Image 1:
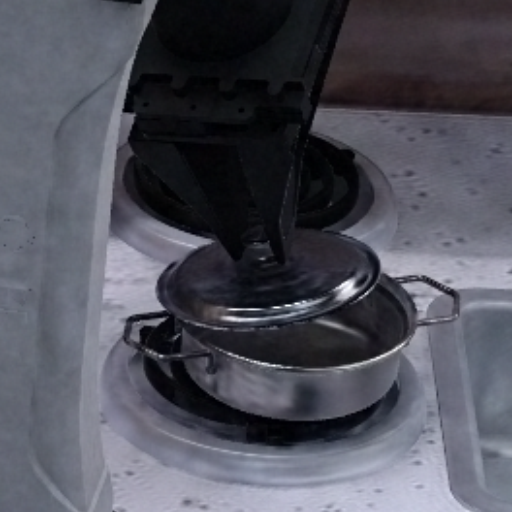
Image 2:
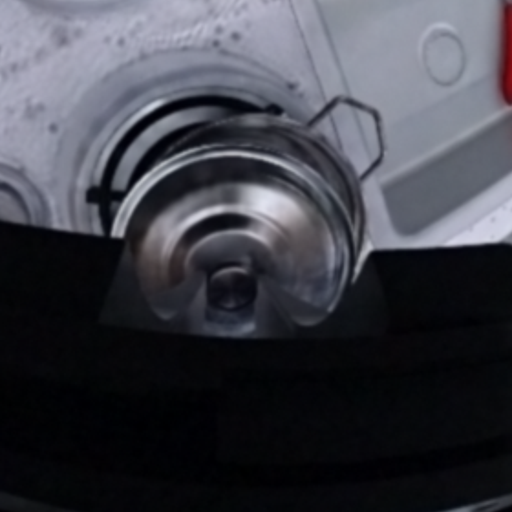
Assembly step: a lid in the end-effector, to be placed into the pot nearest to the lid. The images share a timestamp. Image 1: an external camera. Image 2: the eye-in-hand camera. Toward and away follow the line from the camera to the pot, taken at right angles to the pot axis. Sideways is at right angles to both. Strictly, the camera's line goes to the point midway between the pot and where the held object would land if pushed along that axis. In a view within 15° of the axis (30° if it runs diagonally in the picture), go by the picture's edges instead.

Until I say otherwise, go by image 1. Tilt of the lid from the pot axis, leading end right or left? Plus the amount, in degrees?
Right, 11°
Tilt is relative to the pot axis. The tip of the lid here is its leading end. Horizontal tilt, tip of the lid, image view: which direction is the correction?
Left
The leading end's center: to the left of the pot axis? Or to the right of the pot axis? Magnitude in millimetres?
Left, 12 mm
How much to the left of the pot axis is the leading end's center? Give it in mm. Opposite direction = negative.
12
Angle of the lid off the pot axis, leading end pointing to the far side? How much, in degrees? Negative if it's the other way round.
-3
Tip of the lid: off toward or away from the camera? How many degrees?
Toward, 3°
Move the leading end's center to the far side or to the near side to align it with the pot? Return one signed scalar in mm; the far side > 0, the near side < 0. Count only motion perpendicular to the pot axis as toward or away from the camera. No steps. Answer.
1
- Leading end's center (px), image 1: [268, 279]
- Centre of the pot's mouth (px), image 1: [294, 305]
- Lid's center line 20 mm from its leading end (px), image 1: [262, 235]
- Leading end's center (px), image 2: [232, 264]
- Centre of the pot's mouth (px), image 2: [253, 240]
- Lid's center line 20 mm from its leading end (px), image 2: [231, 286]
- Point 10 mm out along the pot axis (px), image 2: [260, 249]
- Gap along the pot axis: 12 mm
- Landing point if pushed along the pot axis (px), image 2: [226, 253]
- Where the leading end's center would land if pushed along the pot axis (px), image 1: [266, 304]
